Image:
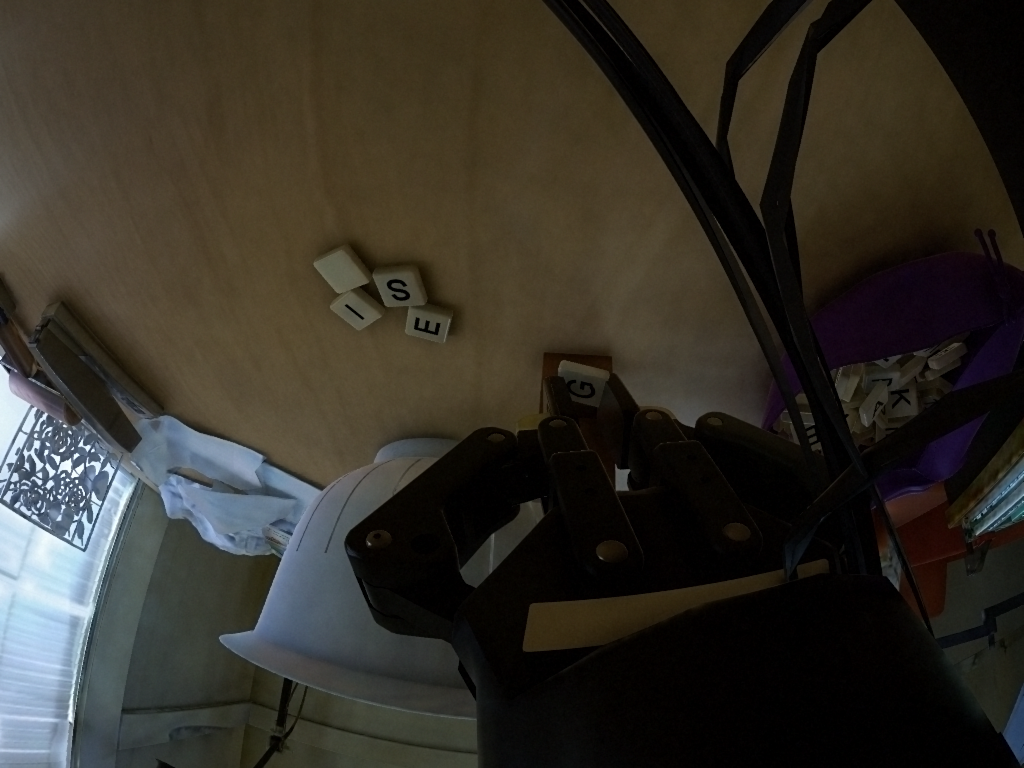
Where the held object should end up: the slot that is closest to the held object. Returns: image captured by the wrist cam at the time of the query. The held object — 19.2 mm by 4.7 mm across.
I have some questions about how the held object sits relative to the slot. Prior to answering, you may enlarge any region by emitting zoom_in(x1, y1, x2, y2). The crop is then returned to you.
zoom_in(520, 350, 620, 450)
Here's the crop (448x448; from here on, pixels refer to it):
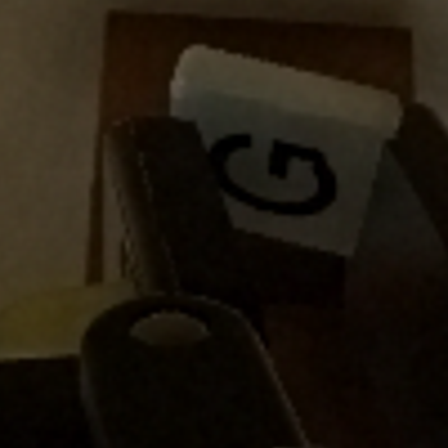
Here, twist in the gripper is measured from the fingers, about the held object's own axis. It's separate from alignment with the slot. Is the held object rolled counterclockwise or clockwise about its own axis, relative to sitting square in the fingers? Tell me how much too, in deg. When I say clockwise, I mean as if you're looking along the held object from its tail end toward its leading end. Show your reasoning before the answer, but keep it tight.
Across its leading end, its midline runs from [169, 194] to [372, 246]
Square in the fingers, that would run from [165, 228] to [373, 211]
So it's rolled about 23° clockwise
So: 23 degrees clockwise
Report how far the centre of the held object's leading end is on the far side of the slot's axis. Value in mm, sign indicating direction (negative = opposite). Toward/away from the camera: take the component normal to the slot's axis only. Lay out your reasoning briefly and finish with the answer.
Leading end at [270, 220], slot at [257, 275]
Gap along the axis ≈ 9.3 mm
Pushed straight in, it lands at [261, 276]
Its miss has a component of 0.2 px toward the camera
Scale that way ≈ 8.87 px/mm
Offset = 0.2 / 8.87 = 0.0 mm
So: 0.0
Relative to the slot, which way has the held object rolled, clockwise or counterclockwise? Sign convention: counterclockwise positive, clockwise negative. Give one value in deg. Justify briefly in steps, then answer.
Across its leading end, its midline runs from [169, 194] to [372, 246]
Matched to the slot, that would run from [164, 214] to [375, 225]
So it's rolled about 14° clockwise
So: -14
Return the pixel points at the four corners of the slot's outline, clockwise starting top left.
[149, 241], [365, 254], [366, 310], [145, 297]
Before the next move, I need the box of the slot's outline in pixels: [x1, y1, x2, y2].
[145, 241, 366, 310]
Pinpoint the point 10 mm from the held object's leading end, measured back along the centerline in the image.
[279, 152]
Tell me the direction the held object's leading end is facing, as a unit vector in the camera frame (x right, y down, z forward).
[0.05, 0.61, 0.79]
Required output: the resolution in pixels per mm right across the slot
10.6
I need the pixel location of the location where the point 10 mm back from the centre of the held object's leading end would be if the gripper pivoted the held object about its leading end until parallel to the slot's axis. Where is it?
[280, 154]
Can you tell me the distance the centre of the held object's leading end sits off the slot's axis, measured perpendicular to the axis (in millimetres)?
0.5
